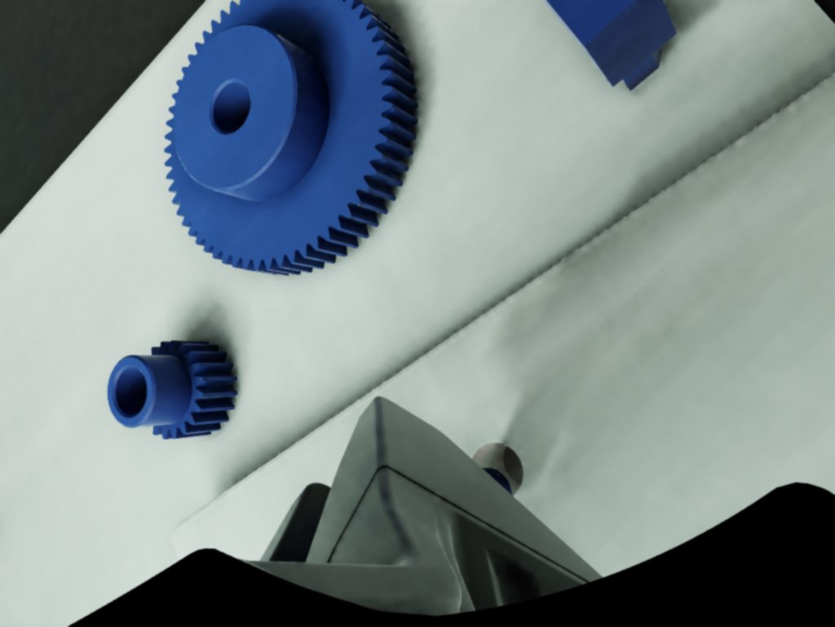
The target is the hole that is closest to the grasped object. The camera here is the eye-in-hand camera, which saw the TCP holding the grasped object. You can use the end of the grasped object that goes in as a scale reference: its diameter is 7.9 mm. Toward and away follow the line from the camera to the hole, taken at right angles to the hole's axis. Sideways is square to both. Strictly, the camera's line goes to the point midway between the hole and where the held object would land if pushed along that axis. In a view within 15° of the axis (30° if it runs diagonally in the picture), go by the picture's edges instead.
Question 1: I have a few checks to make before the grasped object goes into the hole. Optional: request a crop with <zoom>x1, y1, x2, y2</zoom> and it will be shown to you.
<zoom>420, 410, 580, 570</zoom>
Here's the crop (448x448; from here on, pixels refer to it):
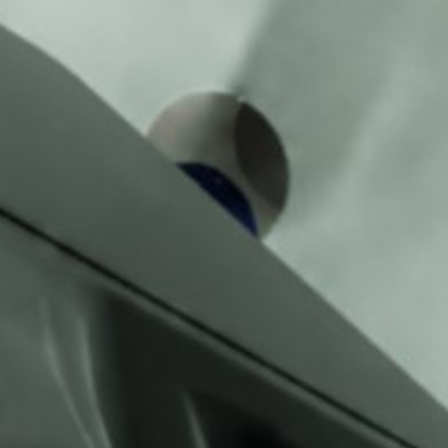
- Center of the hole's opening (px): (212, 171)
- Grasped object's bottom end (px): (195, 235)
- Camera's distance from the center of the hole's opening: 11.5 cm
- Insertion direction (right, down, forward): [0.49, 0.06, 0.87]
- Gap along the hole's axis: 5.1 mm
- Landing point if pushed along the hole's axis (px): (231, 221)
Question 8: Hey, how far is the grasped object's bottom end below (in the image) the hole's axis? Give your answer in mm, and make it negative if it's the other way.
2.9
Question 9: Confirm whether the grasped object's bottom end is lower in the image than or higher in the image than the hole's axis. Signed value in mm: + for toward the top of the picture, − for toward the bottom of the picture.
-2.9
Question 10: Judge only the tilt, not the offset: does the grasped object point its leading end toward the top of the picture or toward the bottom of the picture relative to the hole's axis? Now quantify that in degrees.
Down, 8°
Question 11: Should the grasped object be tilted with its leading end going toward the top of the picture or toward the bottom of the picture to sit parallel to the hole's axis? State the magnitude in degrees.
Up, 8°
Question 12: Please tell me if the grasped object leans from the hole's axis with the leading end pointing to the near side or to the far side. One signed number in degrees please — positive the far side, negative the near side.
-3
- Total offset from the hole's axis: 2.9 mm
